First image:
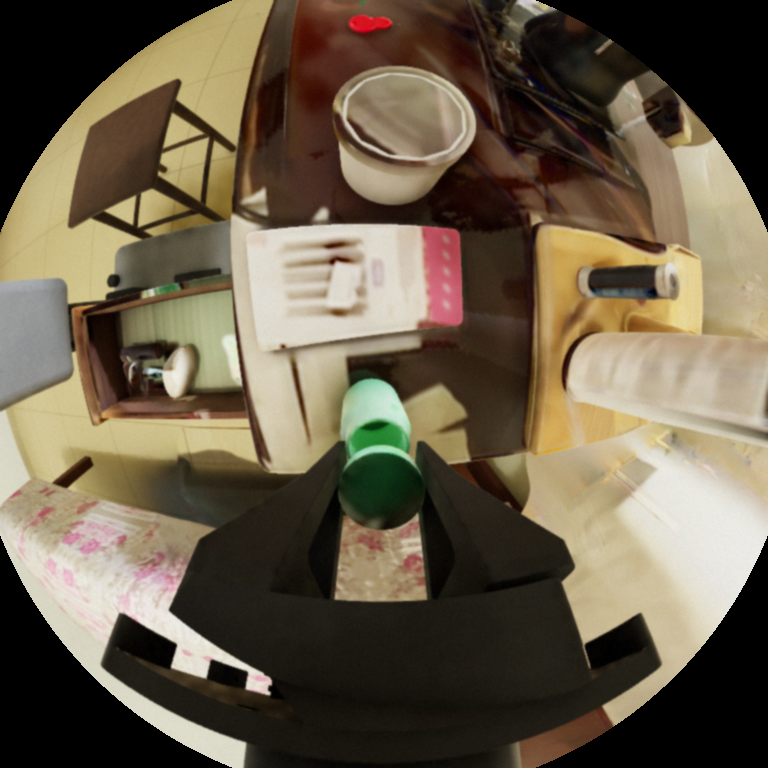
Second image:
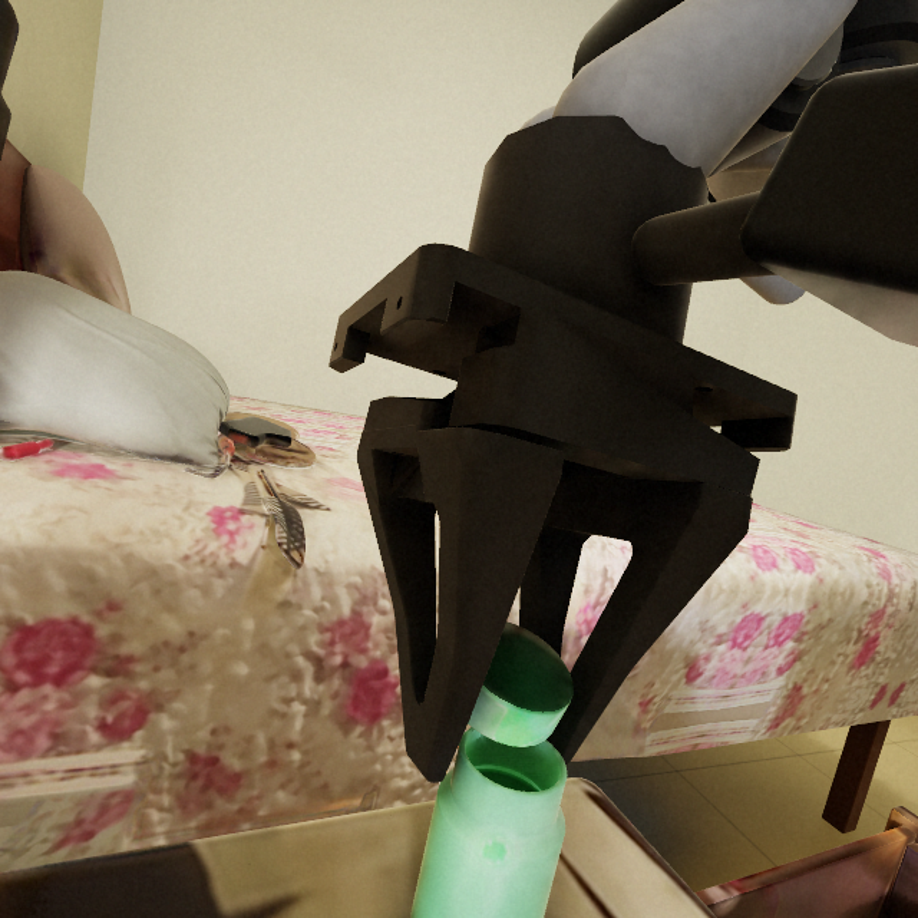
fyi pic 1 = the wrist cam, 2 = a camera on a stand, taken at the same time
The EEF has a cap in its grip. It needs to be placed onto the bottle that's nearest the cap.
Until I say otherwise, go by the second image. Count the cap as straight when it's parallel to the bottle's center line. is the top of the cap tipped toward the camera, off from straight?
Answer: yes
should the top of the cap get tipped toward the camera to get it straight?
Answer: no
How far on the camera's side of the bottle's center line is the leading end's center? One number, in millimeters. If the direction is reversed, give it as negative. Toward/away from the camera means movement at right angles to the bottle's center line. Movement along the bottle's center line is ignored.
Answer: -8
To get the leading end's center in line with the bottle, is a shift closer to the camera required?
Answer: Yes
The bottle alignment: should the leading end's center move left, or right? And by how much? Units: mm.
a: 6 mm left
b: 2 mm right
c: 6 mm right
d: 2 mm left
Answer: c
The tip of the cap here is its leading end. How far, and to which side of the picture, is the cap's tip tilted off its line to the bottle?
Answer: 13° to the left
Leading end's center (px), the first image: (381, 482)
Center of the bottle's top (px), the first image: (378, 448)
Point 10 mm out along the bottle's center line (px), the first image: (380, 461)
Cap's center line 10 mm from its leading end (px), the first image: (381, 492)
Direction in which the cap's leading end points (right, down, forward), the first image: [-0.02, -0.02, 1.00]
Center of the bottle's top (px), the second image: (513, 754)
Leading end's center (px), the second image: (498, 694)
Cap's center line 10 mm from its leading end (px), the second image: (514, 663)
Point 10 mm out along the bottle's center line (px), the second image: (522, 714)
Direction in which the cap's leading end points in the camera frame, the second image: [-0.37, 0.87, 0.33]
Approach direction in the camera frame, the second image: [-0.20, 0.97, 0.13]
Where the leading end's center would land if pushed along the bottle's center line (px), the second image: (491, 726)
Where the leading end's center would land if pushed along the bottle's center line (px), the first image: (379, 470)
